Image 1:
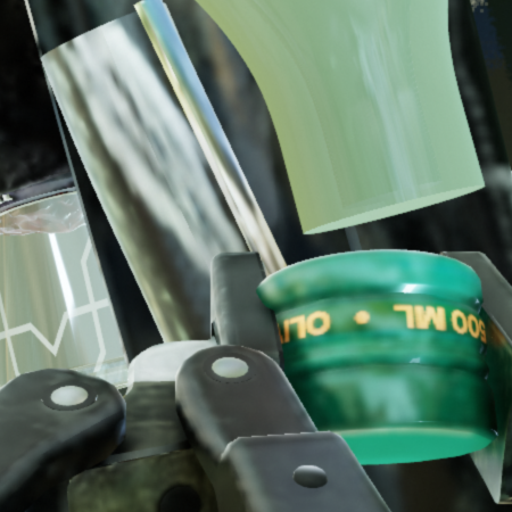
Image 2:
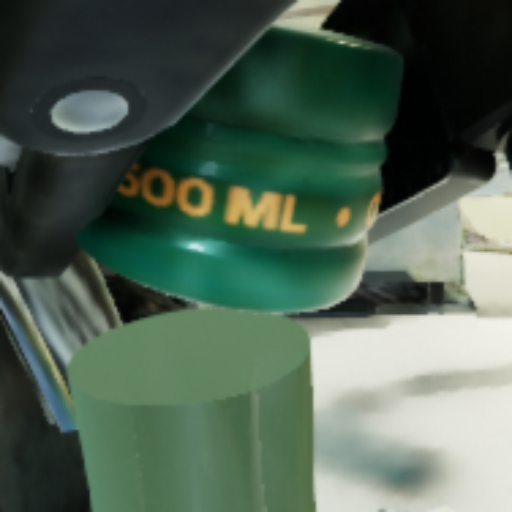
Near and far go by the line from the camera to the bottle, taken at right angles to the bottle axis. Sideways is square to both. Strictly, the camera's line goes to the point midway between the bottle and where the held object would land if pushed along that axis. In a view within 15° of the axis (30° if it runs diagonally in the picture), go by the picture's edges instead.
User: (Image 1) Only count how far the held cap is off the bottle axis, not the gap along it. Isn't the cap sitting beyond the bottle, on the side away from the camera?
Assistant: Yes
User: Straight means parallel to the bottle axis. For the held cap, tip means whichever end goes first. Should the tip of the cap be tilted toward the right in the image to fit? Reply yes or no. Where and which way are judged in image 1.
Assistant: no
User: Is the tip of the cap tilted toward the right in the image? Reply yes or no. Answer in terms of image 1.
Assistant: yes
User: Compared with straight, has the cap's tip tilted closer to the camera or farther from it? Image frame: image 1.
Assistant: Farther from the camera.
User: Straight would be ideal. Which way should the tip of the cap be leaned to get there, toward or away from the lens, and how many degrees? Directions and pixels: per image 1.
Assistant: Toward the lens, 18°
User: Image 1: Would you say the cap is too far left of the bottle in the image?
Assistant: Yes
